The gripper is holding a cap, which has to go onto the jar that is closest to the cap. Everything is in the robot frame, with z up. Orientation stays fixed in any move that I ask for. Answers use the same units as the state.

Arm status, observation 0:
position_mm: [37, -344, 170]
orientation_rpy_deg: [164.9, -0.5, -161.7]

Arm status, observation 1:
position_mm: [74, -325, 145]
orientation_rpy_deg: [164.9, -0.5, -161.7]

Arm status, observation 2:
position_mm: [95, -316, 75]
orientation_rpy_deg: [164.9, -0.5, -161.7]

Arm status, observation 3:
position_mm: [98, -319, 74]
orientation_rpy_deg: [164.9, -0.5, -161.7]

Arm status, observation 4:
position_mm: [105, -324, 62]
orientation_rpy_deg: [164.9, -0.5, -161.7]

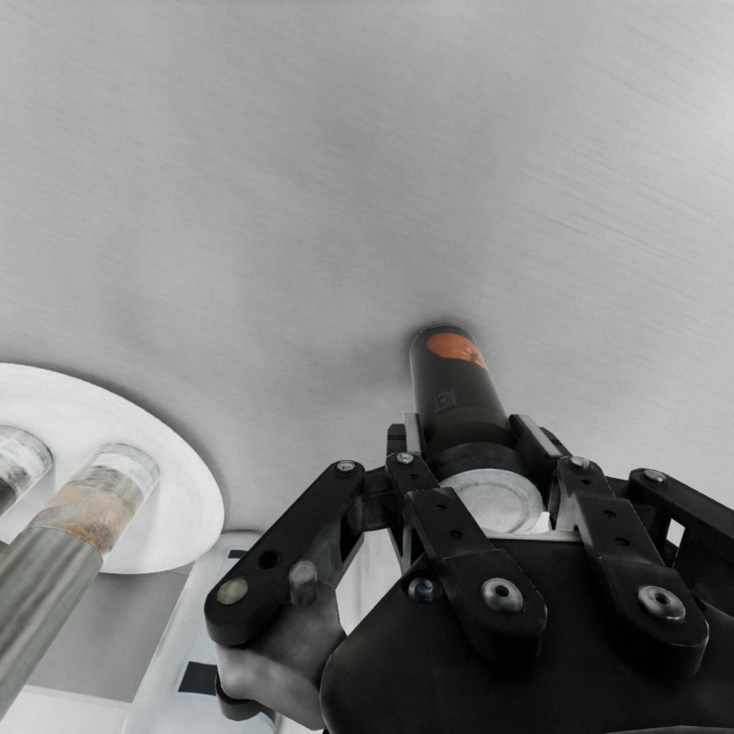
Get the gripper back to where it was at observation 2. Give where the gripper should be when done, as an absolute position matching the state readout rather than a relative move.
[95, -316, 75]
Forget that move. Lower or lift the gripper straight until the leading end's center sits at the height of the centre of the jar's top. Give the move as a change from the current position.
[0, 0, -15]
